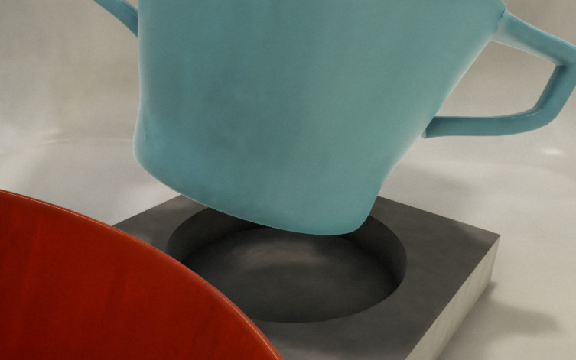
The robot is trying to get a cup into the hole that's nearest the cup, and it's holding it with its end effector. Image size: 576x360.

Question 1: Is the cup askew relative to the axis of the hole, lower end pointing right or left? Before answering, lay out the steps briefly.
Lower end at [248, 188]
50 mm back along its center line: [304, 18]
If it were straight, that would be at [250, 9]
The difference has a component of 54.9 px right
At about 3.82 px/mm, that's 54.9 / 3.82 = 14.4 mm
Its rear end leans asin(14.4 / 50) = 17° that way, so its lower end points left
So: Left
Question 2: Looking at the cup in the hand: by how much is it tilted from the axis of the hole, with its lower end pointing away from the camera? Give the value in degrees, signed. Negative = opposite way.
-11
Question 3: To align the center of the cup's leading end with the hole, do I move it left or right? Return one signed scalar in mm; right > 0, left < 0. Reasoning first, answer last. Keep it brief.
Lower end at [248, 188], hole at [286, 246]
Gap along the axis ≈ 20.1 mm
Pushed straight in, it lands at [247, 248]
Its miss has a component of 39.2 px left
Scale that way ≈ 3.26 px/mm
Offset = 39.2 / 3.26 = 12.0 mm
So: 12.0
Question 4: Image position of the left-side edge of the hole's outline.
[167, 243]
